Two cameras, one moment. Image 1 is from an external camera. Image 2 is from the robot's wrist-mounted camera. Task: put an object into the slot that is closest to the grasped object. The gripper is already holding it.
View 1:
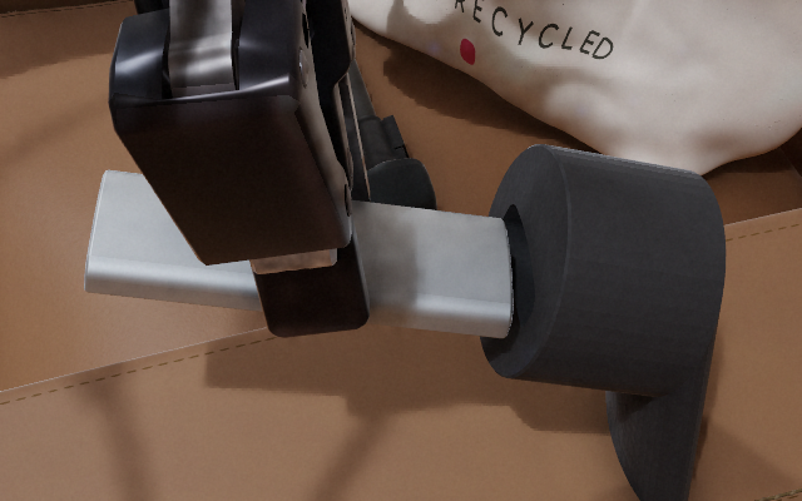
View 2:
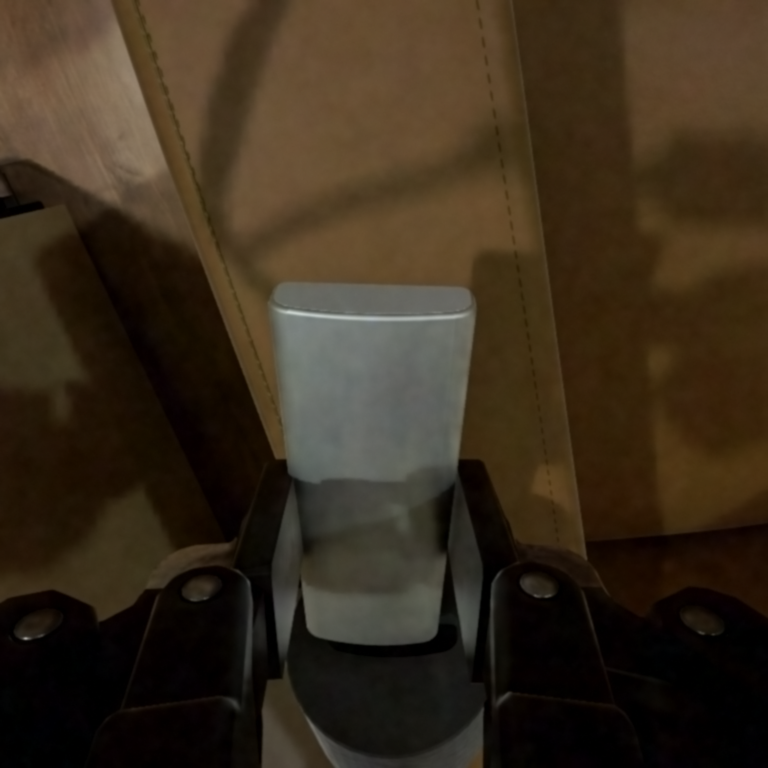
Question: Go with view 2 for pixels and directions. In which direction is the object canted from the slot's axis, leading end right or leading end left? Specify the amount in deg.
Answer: Left, 6 degrees
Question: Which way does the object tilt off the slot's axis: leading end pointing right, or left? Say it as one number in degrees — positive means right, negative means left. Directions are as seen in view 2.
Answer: -6
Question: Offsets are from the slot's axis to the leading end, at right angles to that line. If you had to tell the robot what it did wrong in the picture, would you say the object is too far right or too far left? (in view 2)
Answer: I'd say it's too far left.
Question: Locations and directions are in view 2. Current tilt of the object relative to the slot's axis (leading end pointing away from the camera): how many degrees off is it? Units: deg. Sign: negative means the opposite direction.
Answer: -6
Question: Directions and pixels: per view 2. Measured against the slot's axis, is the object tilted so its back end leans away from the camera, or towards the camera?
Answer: Away
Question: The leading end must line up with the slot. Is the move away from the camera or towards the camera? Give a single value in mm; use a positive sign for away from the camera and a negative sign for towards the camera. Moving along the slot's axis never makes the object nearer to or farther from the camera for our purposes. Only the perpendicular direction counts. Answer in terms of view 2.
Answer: -1.2
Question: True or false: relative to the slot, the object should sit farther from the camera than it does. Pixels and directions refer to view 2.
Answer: False
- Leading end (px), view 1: (506, 273)
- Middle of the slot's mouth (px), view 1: (518, 260)
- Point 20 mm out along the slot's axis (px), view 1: (435, 247)
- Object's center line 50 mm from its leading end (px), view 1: (282, 247)
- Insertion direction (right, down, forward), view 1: [0.95, 0.14, 0.29]
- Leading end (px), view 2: (372, 627)
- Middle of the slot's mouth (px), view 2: (391, 634)
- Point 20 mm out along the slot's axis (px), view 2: (385, 596)
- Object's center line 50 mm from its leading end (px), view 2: (372, 484)
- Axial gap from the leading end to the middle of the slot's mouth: 3.7 mm
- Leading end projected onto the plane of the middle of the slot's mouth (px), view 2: (373, 633)
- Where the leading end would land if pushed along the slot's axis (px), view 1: (521, 275)
